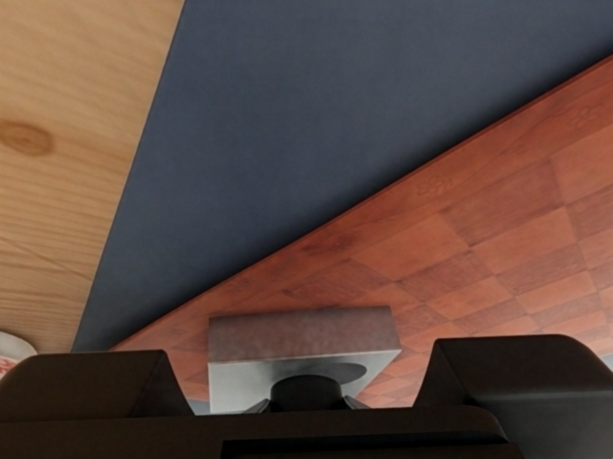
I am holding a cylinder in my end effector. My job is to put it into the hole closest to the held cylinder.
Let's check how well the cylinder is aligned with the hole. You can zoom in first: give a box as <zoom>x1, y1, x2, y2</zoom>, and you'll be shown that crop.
<zoom>200, 249, 410, 459</zoom>
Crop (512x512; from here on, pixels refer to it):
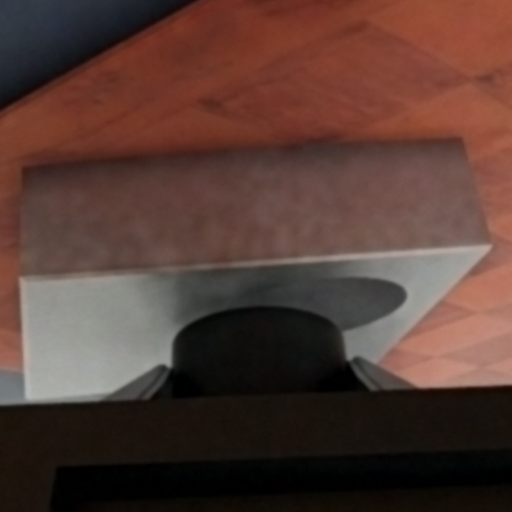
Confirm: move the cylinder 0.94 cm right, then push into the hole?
No. Swing the cylinder's rear end 5° right and 9° away from the camera, pivoting on its leading end. Then make that move, and push it straight in.
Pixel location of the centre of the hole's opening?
(310, 311)
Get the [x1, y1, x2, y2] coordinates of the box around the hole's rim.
[212, 277, 407, 341]
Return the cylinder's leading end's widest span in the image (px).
173 px
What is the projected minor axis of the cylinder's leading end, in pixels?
72 px
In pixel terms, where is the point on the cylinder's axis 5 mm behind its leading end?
(259, 374)
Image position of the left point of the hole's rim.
(212, 326)
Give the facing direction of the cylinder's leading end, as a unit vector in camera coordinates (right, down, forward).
[-0.04, -0.70, 0.71]
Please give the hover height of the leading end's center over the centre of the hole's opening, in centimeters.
0.40 cm
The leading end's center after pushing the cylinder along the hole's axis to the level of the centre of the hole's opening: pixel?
(255, 319)
